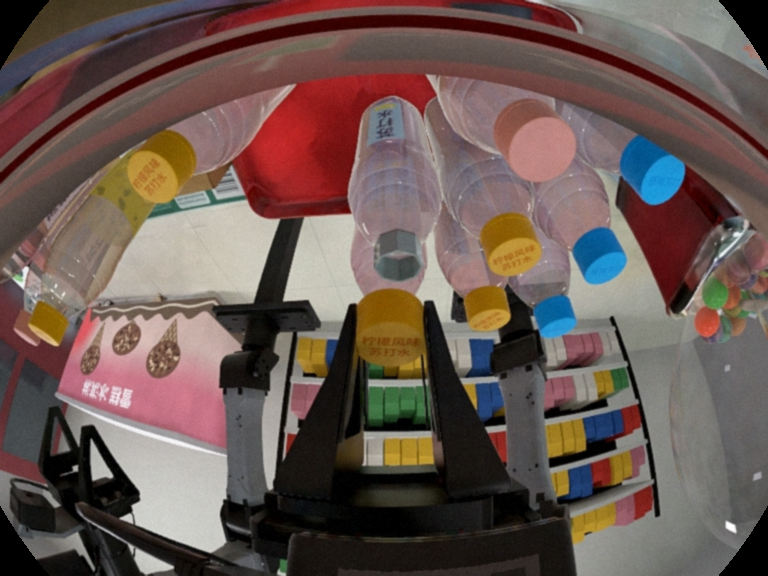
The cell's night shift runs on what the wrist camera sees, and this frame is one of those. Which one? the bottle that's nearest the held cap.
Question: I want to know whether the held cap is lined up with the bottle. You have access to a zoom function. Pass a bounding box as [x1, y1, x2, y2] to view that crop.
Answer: [280, 180, 470, 370]
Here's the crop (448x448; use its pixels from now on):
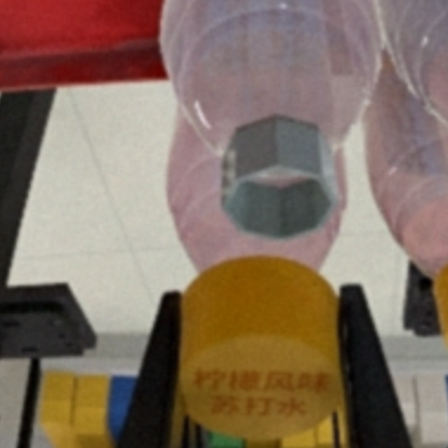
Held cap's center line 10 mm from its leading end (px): (260, 356)
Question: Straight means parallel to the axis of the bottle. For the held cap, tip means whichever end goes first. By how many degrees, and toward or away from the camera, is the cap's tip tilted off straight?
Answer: 13 degrees, away from the camera.
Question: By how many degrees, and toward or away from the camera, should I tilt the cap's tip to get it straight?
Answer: 13 degrees, toward the camera.
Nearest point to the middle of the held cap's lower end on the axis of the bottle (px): (284, 323)
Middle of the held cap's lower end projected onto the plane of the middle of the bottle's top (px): (257, 199)
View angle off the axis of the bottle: 50°
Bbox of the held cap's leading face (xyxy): [177, 255, 340, 370]
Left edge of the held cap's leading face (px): (177, 319)
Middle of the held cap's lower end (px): (259, 317)
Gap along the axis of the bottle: 29.9 mm
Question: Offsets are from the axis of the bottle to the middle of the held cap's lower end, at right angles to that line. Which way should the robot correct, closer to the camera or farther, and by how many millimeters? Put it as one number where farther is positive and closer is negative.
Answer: +2.4 mm
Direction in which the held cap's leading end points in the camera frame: [0.00, -0.65, 0.76]
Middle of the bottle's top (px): (280, 206)
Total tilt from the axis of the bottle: 13°
